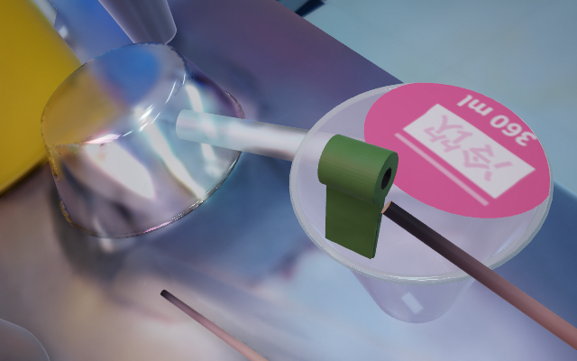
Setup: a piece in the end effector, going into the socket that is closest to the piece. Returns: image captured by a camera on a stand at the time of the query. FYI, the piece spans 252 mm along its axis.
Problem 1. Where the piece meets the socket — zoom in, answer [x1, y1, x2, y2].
[320, 120, 480, 280]
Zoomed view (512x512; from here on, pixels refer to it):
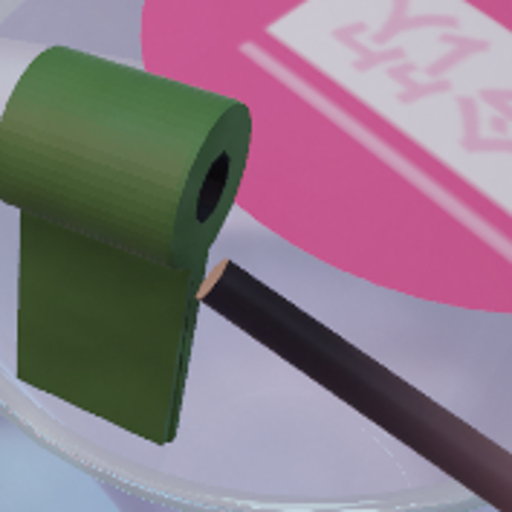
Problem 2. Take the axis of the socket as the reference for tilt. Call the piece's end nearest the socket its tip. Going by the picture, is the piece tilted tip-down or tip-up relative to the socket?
tip-up
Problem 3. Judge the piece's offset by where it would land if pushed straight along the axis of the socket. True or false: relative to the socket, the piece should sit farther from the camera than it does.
True
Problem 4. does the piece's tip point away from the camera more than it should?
no
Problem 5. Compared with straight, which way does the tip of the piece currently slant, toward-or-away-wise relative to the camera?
Toward the camera
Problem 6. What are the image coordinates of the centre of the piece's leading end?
[211, 278]
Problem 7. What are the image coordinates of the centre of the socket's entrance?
[213, 187]
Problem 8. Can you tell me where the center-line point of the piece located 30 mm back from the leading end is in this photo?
[486, 469]
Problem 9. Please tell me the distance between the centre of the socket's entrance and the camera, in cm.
12.4 cm
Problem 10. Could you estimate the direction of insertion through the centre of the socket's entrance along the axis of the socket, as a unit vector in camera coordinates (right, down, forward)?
[-0.80, -0.33, 0.50]
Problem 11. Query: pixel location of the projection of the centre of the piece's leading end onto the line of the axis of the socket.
[255, 202]
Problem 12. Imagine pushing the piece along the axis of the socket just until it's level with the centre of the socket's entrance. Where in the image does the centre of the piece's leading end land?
[169, 261]
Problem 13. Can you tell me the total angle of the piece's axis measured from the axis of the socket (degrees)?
30.7°
